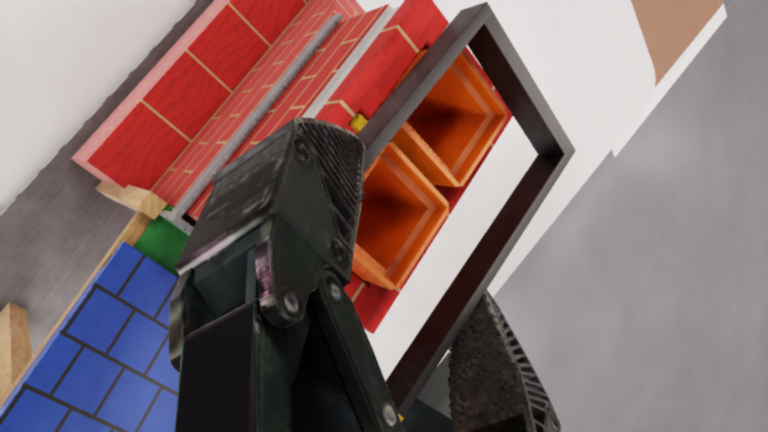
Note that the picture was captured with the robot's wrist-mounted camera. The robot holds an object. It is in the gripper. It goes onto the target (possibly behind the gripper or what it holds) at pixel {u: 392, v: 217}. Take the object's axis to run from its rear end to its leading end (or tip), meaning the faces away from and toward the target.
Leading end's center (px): (403, 228)
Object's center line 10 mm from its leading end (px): (420, 231)
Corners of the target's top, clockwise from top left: (387, 134), (454, 206), (396, 296), (319, 229)
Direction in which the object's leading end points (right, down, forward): [-0.57, -0.08, 0.82]
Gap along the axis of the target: 2.3 mm
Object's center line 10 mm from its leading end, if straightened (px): (420, 231)
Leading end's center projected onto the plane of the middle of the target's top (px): (400, 227)

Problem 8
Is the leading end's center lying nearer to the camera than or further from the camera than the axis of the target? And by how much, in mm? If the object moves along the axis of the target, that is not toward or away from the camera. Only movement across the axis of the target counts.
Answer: 4.5 mm further

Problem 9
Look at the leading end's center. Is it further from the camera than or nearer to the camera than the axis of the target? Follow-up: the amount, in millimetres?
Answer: 4.5 mm further

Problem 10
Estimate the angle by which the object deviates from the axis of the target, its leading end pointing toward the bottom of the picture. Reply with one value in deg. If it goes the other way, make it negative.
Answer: 1

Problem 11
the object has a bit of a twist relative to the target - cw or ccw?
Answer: cw

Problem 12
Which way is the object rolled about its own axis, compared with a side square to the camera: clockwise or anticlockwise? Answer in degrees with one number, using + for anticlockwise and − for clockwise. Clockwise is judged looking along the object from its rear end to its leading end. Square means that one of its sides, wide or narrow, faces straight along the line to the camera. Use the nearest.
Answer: -33
